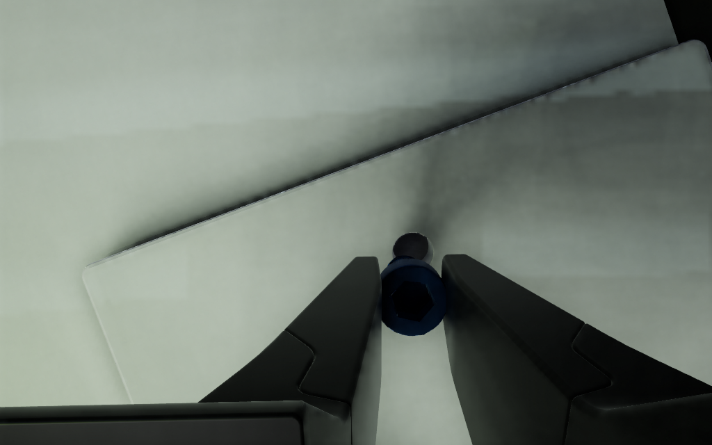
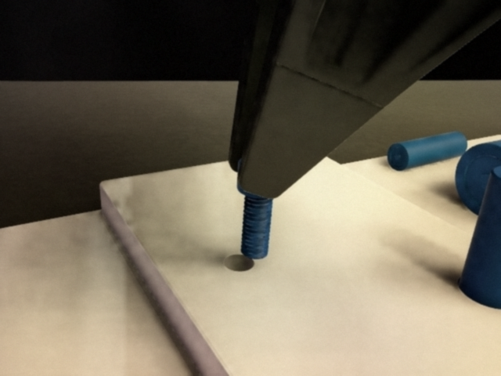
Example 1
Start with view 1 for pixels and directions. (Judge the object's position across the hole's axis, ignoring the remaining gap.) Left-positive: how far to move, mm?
-2.1 mm

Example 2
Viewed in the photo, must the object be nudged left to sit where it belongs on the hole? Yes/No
No

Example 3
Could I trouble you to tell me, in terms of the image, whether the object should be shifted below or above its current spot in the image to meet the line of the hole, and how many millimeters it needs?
Above, 4.1 mm

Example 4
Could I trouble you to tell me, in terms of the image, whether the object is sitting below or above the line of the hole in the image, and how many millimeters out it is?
Below, 4.1 mm

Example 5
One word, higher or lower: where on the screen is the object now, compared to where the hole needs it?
lower
